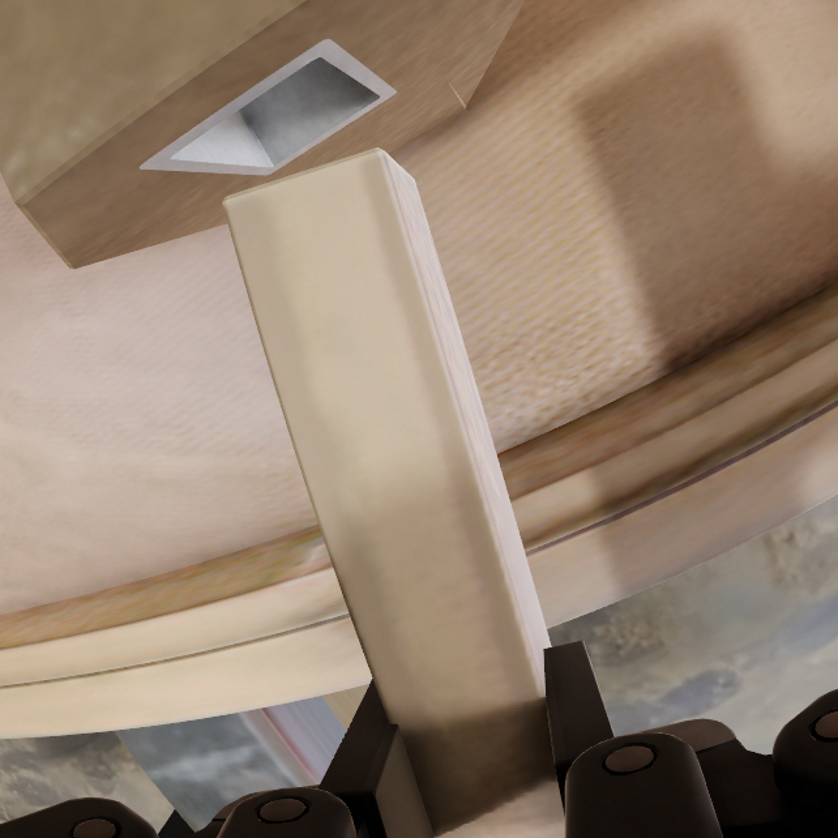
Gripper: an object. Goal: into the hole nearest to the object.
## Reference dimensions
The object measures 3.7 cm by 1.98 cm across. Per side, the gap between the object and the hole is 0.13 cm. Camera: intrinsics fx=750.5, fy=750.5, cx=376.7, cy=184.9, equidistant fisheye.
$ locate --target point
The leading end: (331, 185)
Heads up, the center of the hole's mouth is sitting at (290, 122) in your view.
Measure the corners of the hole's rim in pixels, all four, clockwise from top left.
(167, 159), (319, 56), (381, 97), (271, 167)
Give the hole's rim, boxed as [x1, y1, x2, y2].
[167, 56, 381, 167]
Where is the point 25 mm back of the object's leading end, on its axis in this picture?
(384, 362)
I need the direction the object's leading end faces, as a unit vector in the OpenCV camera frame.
[-0.28, -0.95, 0.12]
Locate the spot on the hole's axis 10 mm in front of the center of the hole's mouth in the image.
(325, 182)
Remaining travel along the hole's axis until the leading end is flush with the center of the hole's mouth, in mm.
11 mm
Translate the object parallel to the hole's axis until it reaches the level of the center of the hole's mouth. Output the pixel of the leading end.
(291, 116)
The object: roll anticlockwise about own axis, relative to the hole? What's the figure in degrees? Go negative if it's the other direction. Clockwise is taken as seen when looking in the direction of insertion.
-4.1
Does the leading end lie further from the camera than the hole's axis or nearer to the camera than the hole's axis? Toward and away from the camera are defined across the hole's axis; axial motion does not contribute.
Nearer
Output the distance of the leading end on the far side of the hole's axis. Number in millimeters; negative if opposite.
-3
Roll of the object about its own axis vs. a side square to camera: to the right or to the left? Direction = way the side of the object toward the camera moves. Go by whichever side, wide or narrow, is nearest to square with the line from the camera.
Left
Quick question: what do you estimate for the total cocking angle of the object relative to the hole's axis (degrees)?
14.2
